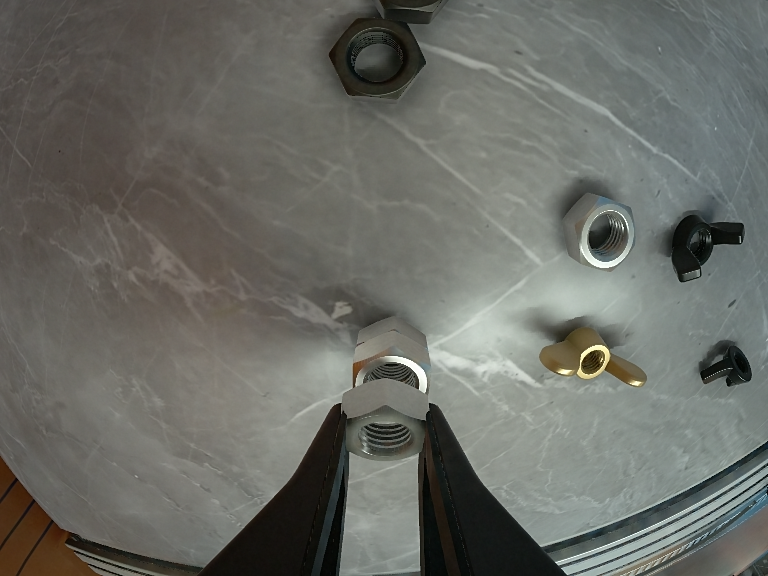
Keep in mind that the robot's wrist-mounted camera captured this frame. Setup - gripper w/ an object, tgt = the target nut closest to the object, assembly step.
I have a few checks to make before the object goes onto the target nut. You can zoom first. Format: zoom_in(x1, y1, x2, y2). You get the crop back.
zoom_in(290, 320, 460, 490)
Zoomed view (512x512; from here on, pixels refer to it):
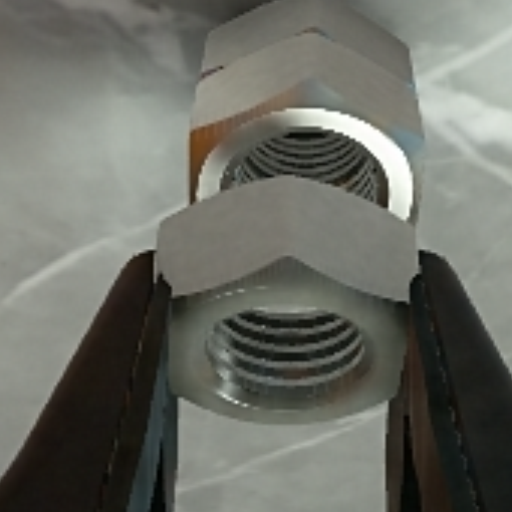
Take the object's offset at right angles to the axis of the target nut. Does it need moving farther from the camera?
No.
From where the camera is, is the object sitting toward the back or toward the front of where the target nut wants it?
back
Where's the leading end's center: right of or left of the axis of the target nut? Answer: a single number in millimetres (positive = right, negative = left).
-1.7
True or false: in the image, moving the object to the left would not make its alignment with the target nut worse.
False
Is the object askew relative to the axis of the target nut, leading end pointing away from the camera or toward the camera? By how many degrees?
toward, 11°
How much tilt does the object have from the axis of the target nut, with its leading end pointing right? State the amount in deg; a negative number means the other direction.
0
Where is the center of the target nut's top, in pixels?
(304, 200)
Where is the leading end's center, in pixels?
(285, 260)
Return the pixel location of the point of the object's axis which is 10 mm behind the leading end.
(284, 344)
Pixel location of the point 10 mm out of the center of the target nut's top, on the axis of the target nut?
(304, 263)
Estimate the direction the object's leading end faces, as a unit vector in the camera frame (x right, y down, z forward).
[0.01, -0.53, 0.85]
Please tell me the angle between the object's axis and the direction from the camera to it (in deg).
50°
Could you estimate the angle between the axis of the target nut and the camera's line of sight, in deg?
36°
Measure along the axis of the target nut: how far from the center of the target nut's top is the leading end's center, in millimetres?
6.6 mm
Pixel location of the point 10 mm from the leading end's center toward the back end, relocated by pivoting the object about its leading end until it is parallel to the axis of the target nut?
(284, 331)
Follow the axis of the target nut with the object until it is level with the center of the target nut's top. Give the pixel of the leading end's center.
(286, 219)
